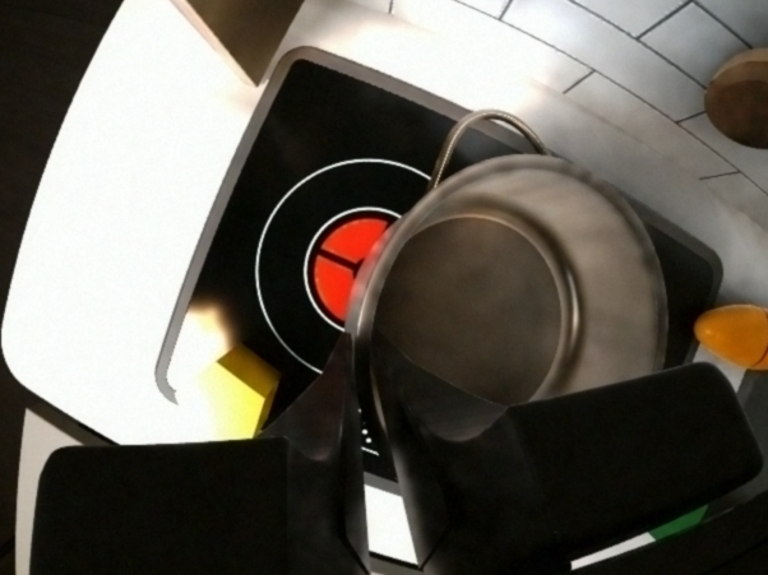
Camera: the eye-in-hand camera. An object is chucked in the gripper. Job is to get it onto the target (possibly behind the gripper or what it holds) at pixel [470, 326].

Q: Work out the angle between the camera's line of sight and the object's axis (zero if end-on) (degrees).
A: 28 degrees
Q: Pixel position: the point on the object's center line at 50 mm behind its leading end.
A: (540, 347)
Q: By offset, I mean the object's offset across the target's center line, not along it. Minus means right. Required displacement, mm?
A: -6 mm
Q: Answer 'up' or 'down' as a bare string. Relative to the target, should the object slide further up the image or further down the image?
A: down
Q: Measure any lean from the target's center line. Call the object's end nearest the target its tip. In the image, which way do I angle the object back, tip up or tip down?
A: Tip up
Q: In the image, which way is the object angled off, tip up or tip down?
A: Tip down
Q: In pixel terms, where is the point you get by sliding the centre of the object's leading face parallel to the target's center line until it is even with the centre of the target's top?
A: (458, 317)
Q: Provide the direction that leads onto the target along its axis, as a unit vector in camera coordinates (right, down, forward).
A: [-0.03, -0.08, 1.00]
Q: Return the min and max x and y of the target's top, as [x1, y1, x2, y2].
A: [162, 55, 719, 538]
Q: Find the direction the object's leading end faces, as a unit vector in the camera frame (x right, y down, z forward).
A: [-0.26, -0.05, 0.96]
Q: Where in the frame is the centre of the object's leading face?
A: (472, 327)
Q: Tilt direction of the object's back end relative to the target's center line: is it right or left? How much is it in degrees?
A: Right, 13 degrees
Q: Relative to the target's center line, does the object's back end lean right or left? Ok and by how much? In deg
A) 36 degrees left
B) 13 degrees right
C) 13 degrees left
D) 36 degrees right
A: B
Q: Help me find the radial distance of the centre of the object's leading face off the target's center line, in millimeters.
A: 8 mm
